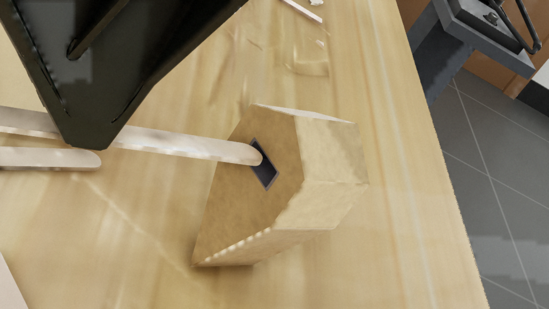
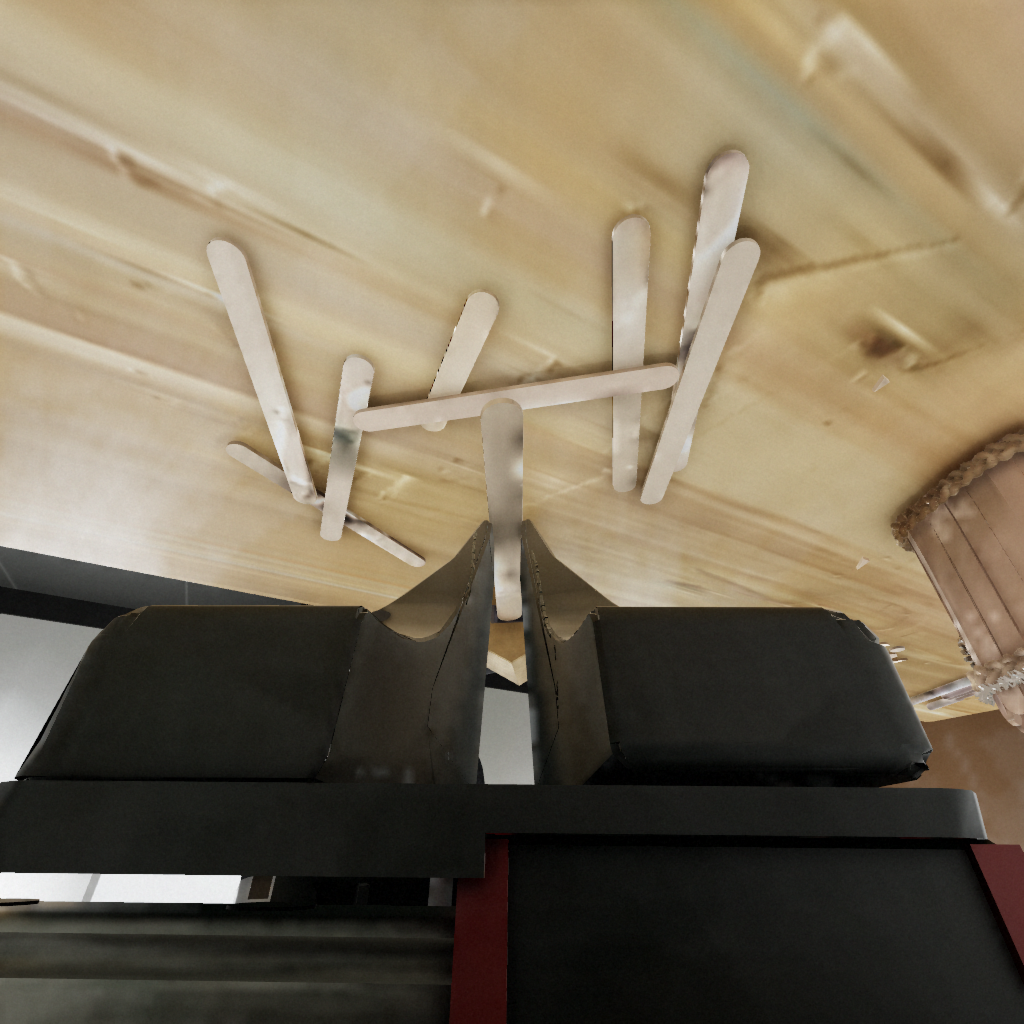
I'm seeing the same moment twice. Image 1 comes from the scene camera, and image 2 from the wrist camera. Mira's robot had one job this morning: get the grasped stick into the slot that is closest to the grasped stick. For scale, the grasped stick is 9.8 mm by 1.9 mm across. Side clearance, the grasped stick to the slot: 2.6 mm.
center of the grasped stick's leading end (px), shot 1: (259, 156)
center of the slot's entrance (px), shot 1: (260, 164)
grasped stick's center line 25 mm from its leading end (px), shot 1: (194, 146)
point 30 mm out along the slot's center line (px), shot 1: (186, 158)
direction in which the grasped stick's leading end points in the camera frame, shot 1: [0.77, 0.12, 0.62]
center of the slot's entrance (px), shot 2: (511, 613)
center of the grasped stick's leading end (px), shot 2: (509, 618)
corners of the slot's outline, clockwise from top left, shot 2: (493, 606), (529, 604), (529, 620), (493, 622)
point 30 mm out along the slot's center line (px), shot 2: (502, 579)
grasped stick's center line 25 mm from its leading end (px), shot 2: (508, 589)
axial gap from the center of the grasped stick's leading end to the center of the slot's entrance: 3.0 mm
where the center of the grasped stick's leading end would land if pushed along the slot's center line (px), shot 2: (510, 621)
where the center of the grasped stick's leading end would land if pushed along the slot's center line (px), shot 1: (266, 156)
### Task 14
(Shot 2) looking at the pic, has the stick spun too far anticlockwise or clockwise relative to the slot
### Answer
anticlockwise
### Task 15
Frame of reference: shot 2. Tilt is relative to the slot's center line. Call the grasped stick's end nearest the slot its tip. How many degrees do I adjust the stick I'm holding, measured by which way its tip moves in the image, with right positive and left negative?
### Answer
6°
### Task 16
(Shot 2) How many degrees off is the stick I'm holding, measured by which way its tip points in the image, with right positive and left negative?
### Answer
-6°
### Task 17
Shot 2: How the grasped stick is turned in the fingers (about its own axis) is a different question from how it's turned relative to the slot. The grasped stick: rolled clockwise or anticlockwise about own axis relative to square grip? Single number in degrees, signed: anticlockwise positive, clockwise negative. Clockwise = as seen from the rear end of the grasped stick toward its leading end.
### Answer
6
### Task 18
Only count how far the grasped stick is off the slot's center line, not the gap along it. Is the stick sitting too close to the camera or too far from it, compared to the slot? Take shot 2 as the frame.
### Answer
Too close
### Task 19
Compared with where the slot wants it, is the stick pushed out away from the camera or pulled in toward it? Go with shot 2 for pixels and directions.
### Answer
Pulled in
